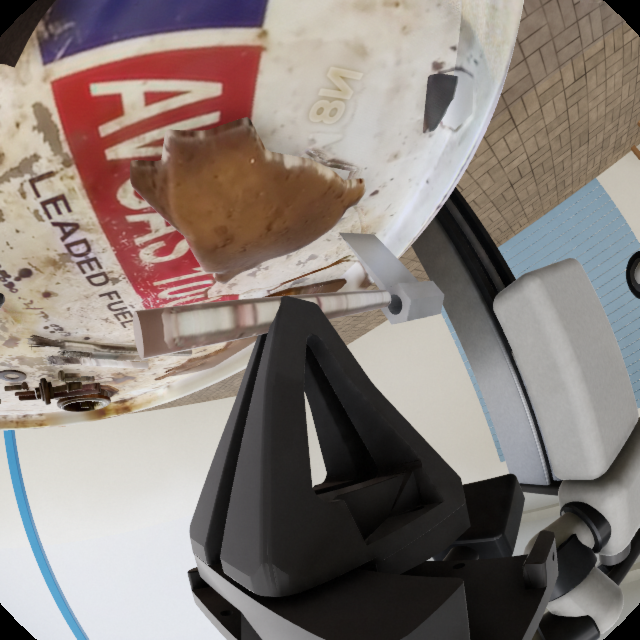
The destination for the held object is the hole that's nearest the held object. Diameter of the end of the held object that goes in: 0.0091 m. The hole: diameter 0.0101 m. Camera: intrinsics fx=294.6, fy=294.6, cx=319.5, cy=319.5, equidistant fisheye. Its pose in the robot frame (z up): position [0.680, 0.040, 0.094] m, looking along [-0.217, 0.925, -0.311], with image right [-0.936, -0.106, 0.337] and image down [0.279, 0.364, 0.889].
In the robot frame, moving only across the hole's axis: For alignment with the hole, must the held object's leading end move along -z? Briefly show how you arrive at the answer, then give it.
Move down in the image ≈ 3.6 mm, along [0.14, 0.37, 0.92]
Move farther from the camera ≈ -2.0 mm, along [0.32, 0.86, -0.40]
z: 3.6 × 0.92 + -2.0 × -0.4 = 4.1 mm
So: No

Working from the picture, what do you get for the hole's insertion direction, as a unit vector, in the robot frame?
[-0.94, 0.35, 0.00]

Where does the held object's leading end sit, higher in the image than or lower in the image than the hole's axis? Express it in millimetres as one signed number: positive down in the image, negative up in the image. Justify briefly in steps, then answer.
Leading end at [384, 298], hole at [394, 304]
Gap along the axis ≈ 4.5 mm
Pushed straight in, it lands at [390, 297]
Its miss has a component of 7.4 px up in the image
Scale that way ≈ 2.06 px/mm
Offset = 7.4 / 2.06 = 3.6 mm
So: -3.6

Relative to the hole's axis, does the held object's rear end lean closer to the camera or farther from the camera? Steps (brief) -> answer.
Leading end at [384, 298]
50 mm back along its center line: [308, 309]
If it were straight, that would be at [290, 310]
The difference has a component of 15.1 px closer to the camera
At about 1.28 px/mm, that's 15.1 / 1.28 = 11.8 mm
Its rear end leans asin(11.8 / 50) = 14° that way, so its leading end points farther from the camera
So: Closer

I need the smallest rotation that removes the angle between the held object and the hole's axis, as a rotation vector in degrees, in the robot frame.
[2, 6, 12]

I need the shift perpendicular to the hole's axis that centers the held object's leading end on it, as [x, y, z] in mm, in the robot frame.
[-0.1, -0.4, 4.1]

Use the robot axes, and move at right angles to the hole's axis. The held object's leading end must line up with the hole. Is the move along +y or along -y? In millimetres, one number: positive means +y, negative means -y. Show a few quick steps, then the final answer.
Move down in the image ≈ 3.6 mm, along [0.14, 0.37, 0.92]
Move farther from the camera ≈ -2.0 mm, along [0.32, 0.86, -0.40]
y: 3.6 × 0.37 + -2.0 × 0.86 = -0.4 mm
So: -0.4
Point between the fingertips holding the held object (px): [292, 305]
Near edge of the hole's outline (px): [402, 303]
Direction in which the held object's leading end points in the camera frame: [0.69, -0.13, 0.71]
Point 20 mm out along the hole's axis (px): [363, 309]
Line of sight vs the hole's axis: 44°
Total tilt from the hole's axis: 14°
